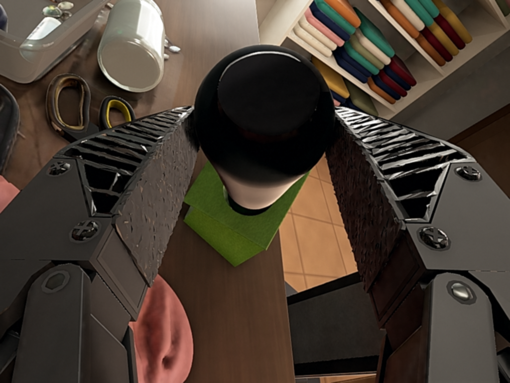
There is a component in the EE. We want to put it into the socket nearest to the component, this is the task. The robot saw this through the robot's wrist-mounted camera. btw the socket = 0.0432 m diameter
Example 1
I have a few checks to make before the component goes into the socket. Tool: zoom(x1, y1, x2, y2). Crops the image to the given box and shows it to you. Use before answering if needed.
zoom(180, 40, 350, 210)
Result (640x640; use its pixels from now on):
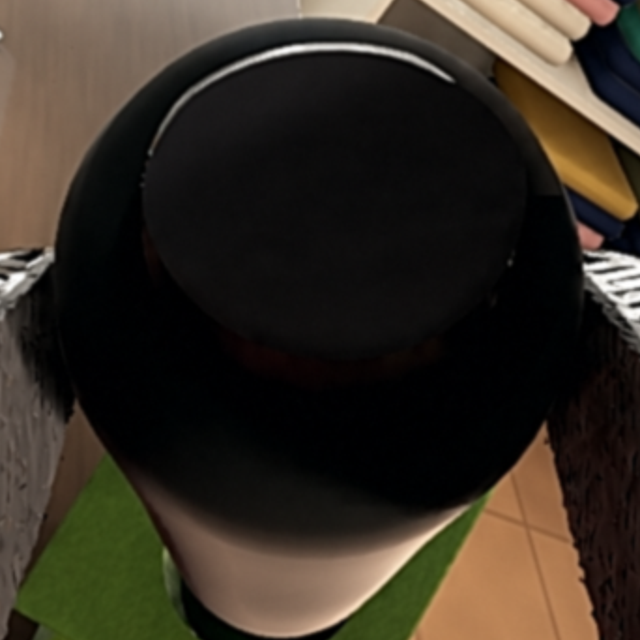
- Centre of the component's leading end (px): (278, 548)
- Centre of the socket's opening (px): (264, 559)
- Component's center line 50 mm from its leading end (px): (288, 480)
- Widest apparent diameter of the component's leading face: 182 px
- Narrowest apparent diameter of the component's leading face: 177 px
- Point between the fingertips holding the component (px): (308, 275)
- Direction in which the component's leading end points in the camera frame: [-0.04, 0.19, 0.98]
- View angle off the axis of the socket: 11 degrees
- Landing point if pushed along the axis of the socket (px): (279, 555)
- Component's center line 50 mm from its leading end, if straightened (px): (269, 484)
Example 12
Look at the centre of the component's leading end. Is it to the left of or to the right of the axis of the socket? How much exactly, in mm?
Right, 3.0 mm
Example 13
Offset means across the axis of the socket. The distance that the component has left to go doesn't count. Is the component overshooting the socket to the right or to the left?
right
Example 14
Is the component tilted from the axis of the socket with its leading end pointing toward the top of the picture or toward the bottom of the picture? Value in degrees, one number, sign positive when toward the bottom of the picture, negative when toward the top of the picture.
+1
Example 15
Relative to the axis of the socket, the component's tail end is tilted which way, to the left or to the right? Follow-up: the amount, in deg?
Right, 3 degrees
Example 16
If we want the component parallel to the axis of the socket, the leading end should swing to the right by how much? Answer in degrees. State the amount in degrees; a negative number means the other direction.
+3
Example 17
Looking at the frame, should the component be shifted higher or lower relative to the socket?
Lower
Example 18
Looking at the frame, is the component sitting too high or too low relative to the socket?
Too high
